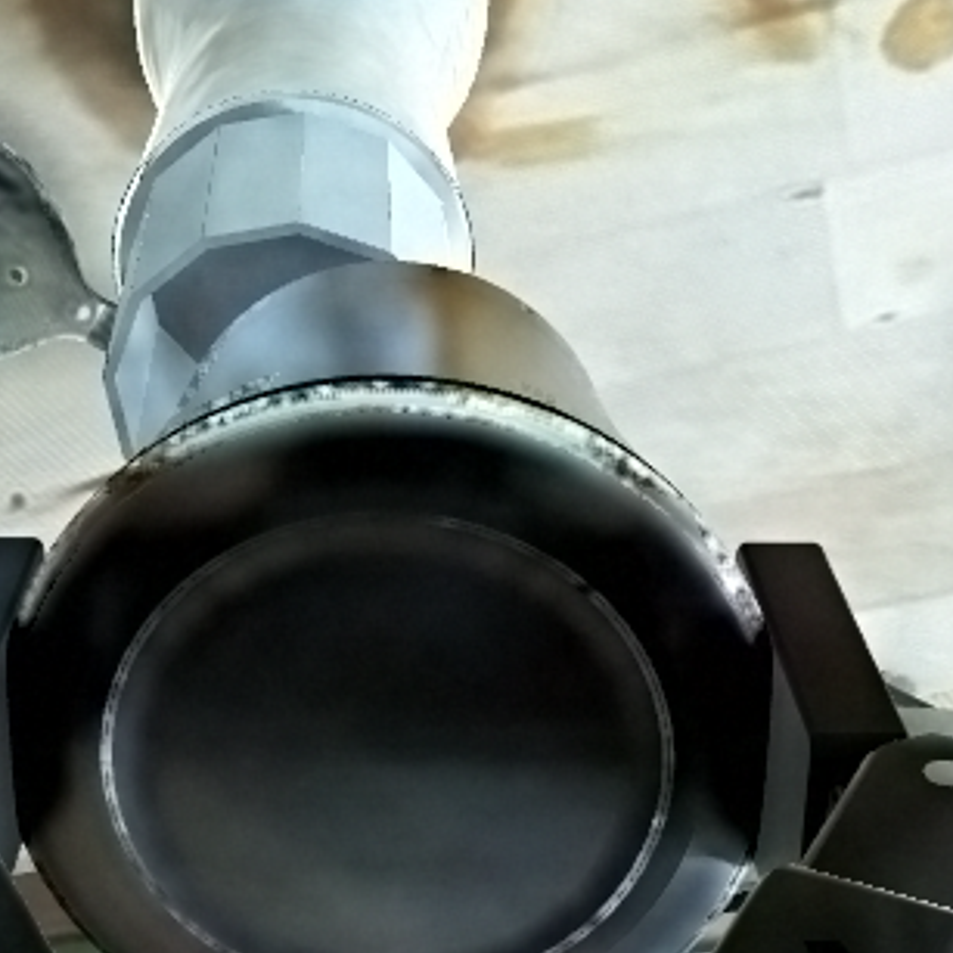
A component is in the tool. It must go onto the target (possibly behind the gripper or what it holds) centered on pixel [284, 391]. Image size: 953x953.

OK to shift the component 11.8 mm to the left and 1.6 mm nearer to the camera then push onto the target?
No. Tilt the component's tail end 6.4° further from the camera, pivoting on its leading end. Then make that move, and slide it straight on.
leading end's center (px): (389, 468)
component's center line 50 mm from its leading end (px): (385, 697)
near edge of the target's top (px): (284, 223)
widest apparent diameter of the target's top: 358 px
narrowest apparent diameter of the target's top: 318 px
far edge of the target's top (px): (284, 545)
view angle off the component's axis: 23.3°
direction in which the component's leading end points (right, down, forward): [0.08, -0.42, 0.90]
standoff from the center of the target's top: 14.9 mm
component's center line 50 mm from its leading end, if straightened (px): (398, 751)
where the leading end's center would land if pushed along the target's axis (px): (386, 404)
